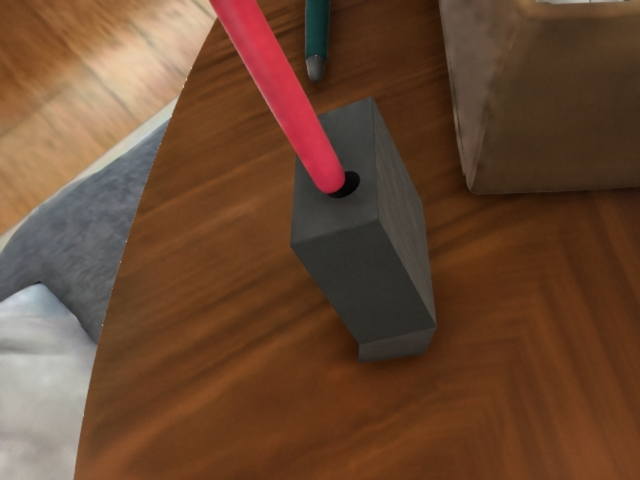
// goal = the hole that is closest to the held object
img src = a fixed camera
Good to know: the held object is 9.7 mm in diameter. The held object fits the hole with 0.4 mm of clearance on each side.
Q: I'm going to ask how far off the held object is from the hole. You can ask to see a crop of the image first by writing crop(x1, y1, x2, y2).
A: crop(270, 90, 430, 250)
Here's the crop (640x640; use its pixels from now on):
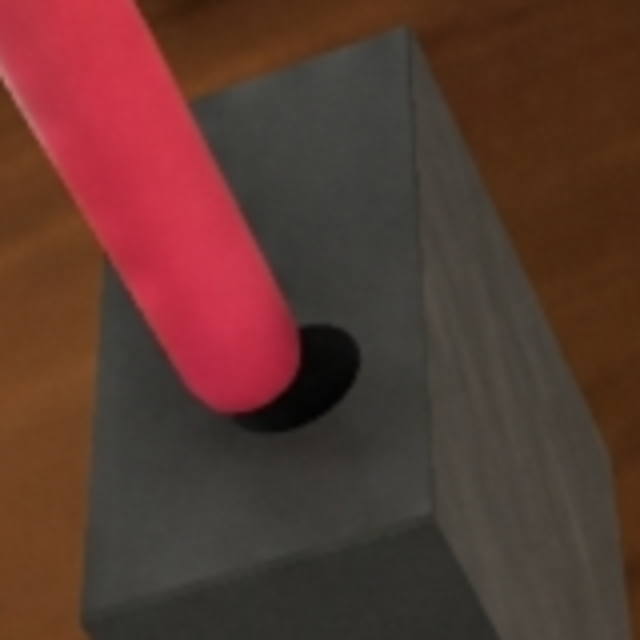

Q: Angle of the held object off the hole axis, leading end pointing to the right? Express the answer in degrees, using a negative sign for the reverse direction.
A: -1

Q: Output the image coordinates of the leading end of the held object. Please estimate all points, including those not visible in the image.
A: (255, 381)

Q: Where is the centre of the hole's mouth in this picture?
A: (292, 378)

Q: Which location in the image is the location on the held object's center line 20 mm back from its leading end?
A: (141, 175)

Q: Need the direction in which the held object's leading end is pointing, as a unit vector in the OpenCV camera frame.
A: [0.39, 0.63, 0.67]

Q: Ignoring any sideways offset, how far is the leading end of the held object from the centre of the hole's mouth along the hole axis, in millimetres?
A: 1.3 mm

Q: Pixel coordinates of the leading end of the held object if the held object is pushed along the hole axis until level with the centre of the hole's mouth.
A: (262, 393)

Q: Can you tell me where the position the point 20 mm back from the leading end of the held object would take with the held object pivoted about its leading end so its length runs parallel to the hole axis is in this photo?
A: (136, 176)
